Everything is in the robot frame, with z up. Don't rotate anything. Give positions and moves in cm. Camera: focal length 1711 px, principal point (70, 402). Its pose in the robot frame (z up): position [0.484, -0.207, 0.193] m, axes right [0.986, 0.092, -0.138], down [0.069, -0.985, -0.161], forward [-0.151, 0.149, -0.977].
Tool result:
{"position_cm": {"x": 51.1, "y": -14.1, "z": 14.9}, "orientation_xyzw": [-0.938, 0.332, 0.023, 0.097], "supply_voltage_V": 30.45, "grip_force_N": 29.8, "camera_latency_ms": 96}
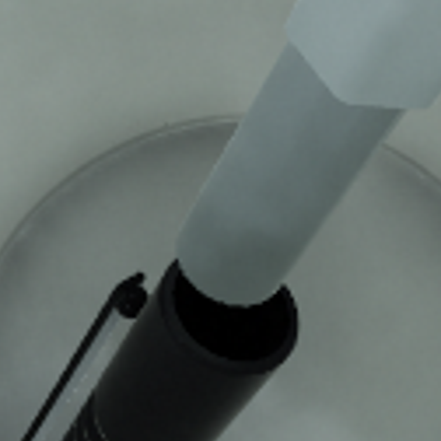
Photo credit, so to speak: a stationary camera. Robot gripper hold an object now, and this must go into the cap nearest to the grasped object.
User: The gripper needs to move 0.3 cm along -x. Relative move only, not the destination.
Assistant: {"x": -0.3, "y": 0.0, "z": 0.0}
